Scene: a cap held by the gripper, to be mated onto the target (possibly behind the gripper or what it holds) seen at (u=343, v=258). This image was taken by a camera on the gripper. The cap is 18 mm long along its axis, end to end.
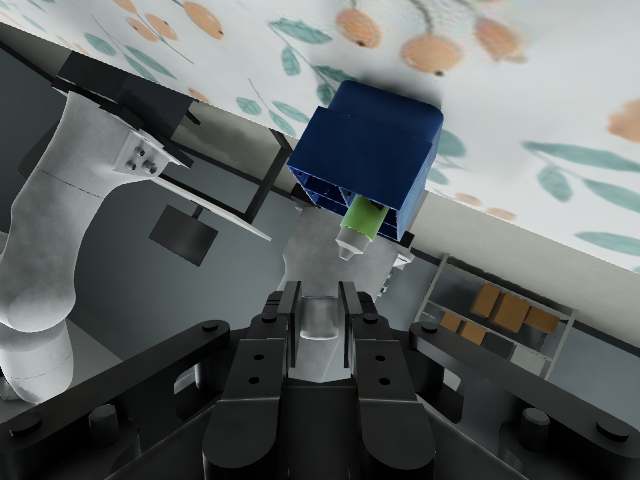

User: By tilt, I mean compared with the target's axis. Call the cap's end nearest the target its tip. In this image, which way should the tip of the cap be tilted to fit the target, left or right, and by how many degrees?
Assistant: Right, 27 degrees
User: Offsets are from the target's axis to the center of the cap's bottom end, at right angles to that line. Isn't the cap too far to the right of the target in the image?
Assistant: No
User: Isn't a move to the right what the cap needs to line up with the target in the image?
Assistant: Yes
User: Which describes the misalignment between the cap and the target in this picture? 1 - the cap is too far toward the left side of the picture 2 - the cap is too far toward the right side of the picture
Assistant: 1
